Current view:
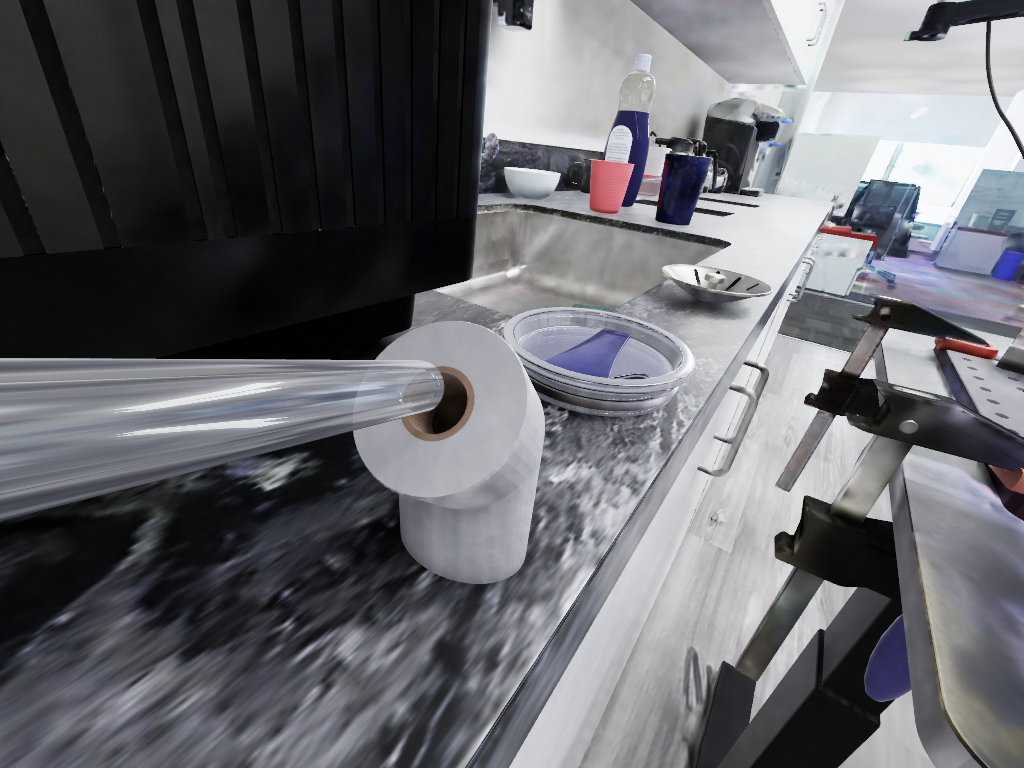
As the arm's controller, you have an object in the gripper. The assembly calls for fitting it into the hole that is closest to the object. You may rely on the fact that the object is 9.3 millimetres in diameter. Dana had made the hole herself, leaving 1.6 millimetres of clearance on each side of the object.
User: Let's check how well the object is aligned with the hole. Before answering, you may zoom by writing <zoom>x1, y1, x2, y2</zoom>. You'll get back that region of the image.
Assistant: <zoom>220, 210, 540, 530</zoom>
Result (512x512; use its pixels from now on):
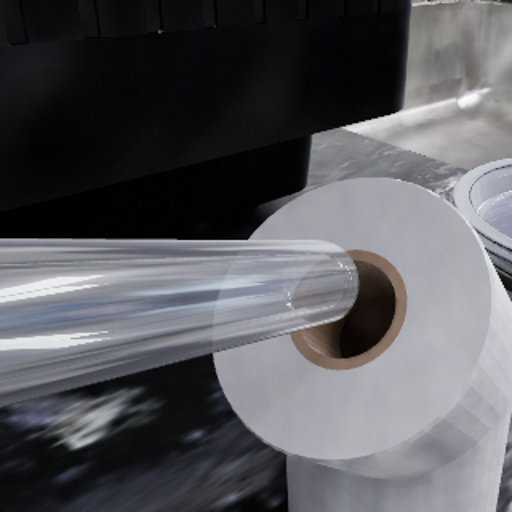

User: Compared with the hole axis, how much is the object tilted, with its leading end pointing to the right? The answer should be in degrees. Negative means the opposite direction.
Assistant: 3

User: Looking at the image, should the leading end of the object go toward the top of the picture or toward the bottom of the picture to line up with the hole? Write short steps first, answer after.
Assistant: Leading end at [320, 282], hole at [346, 308]
Gap along the axis ≈ 7.2 mm
Pushed straight in, it lands at [344, 303]
Its miss has a component of 5.1 px toward the top of the picture
Scale that way ≈ 7.89 px/mm
Offset = 5.1 / 7.89 = 0.6 mm
So: Down

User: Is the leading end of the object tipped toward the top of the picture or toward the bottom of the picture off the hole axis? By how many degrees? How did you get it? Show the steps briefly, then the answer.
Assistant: Leading end at [320, 282]
30 mm back along its center line: [122, 306]
If it were straight, that would be at [147, 136]
The difference has a component of 155.7 px toward the bottom of the picture
At about 13.06 px/mm, that's 155.7 / 13.06 = 11.9 mm
Its tail end leans asin(11.9 / 30) = 23° that way, so its leading end points toward the top of the picture
So: Up, 23°

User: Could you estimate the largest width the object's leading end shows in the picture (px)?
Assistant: 84 px

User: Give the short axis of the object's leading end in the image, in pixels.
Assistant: 76 px

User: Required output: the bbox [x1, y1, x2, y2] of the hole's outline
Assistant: [298, 260, 395, 358]

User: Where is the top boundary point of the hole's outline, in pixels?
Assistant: [349, 260]

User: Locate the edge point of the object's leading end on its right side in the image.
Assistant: [358, 279]

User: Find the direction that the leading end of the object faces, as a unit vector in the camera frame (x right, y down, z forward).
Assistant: [0.25, -0.05, 0.97]

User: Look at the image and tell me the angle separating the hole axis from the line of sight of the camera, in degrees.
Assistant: 29°

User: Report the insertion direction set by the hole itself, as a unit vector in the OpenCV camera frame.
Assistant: [0.22, 0.35, 0.91]

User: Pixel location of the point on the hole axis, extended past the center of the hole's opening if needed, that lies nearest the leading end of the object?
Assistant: [322, 287]
